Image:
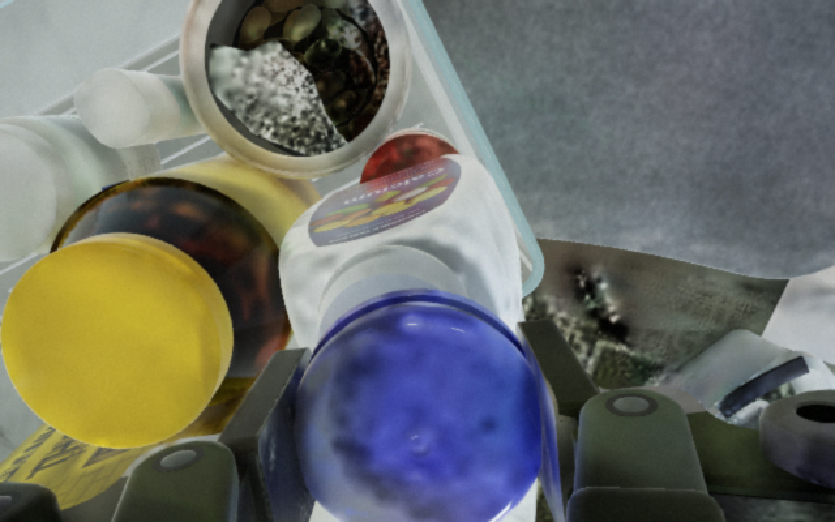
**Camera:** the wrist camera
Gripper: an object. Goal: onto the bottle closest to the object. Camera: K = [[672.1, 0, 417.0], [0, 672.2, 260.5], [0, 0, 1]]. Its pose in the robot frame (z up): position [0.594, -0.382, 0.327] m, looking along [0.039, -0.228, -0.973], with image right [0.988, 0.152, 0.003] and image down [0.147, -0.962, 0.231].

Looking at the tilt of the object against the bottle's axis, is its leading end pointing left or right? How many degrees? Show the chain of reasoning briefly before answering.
Leading end at (419, 399)
10 mm back along its center line: (419, 427)
If it were straight, that would be at (419, 426)
The difference has a component of 0.2 px left
At about 6.33 px/mm, that's 0.2 / 6.33 = 0.0 mm
Its rear end leans asin(0.0 / 10) = 0° that way
Answer: 0°
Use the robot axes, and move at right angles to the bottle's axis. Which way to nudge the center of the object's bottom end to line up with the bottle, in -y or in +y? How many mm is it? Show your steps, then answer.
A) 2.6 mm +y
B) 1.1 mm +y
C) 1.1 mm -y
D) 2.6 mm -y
Move right ≈ -5.3 mm, along [0.99, 0.11, 0.00]
Move away from the camera ≈ -1.7 mm, along [0.11, -0.99, 0.00]
y: -5.3 × 0.11 + -1.7 × -0.99 = 1.1 mm
Answer: B
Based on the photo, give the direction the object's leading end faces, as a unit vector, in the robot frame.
[0.00, 0.02, -1.00]
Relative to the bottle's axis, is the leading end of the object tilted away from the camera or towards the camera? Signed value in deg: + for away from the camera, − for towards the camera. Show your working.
If it were straight, the object would be seen about 25° from end-on
It's seen about 26° from end-on
Its rear end leans 26 - 25 = 1° away from the camera, so its leading end points towards the camera
Answer: -1
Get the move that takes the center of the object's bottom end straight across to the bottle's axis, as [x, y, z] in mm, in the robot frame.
[-5.4, 1.0, 0.0]
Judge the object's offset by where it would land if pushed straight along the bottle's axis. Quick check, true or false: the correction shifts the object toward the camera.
True
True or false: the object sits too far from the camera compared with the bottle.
True
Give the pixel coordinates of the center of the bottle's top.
(392, 346)
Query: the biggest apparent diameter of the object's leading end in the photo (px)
232
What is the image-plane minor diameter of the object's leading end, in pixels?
213
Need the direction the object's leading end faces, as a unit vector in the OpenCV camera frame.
[0.00, -0.25, 0.97]
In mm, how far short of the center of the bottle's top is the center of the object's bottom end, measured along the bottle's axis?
20.7 mm
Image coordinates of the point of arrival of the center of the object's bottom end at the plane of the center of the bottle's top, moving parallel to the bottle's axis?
(418, 355)
